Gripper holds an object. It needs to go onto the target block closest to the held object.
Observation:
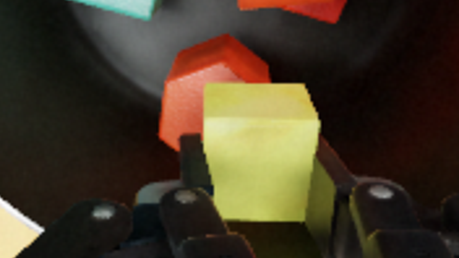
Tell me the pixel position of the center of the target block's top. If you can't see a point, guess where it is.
[213, 119]

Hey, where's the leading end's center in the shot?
[250, 129]

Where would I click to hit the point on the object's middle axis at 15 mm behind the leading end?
[254, 151]

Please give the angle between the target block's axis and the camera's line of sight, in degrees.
22

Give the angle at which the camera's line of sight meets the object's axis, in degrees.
26

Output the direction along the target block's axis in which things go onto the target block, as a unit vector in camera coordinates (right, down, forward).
[0.15, -0.44, 0.88]

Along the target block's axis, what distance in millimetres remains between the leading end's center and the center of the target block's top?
12.9 mm

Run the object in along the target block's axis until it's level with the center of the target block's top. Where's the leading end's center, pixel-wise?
[250, 114]

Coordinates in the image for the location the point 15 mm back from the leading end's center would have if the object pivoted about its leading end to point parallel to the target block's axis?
[250, 149]

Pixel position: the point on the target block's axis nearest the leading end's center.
[210, 133]

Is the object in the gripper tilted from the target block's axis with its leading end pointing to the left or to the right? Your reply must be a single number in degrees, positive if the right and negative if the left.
-4

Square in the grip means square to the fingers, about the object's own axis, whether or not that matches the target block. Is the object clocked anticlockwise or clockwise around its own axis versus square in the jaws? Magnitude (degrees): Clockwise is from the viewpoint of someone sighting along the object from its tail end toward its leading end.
0°

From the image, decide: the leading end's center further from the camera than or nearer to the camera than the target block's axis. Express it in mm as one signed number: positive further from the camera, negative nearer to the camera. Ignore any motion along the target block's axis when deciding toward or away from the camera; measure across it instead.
-2.5

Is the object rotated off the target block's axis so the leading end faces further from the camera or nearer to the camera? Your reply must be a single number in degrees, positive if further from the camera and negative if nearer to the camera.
-2
